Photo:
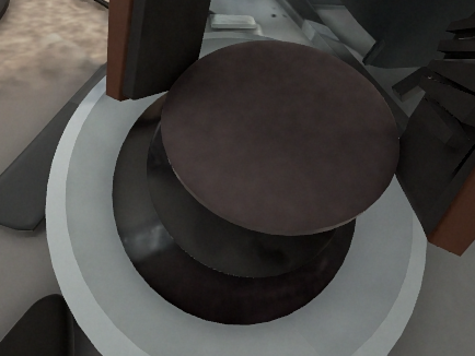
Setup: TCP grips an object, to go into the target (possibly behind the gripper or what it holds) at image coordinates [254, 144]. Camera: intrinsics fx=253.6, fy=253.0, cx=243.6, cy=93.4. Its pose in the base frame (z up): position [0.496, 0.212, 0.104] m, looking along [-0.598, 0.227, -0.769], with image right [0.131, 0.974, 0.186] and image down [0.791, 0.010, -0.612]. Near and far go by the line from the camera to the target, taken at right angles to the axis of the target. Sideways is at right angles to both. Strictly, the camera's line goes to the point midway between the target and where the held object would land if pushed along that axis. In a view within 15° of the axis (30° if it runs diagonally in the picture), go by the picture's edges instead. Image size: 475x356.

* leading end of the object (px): (276, 116)
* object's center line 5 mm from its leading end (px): (278, 103)
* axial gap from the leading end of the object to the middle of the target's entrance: 18 mm
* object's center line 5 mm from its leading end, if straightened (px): (281, 105)
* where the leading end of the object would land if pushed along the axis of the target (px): (260, 146)
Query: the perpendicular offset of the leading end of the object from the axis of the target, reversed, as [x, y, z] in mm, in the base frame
[-0.8, -1.7, 0.0]
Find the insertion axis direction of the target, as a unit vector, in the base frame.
[0.00, 0.00, -1.00]
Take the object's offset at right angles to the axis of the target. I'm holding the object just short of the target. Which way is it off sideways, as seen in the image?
Right.
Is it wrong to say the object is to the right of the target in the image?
No
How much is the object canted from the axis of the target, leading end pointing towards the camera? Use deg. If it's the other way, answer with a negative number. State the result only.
0.7
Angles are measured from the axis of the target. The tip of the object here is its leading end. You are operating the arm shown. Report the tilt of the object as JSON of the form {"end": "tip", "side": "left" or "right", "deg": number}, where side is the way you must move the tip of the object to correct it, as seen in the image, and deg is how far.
{"end": "tip", "side": "left", "deg": 10.2}
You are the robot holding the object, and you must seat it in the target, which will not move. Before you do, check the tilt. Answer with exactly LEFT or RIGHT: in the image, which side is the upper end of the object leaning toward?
LEFT
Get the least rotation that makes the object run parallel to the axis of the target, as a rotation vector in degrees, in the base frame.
[-8, 6, 0]
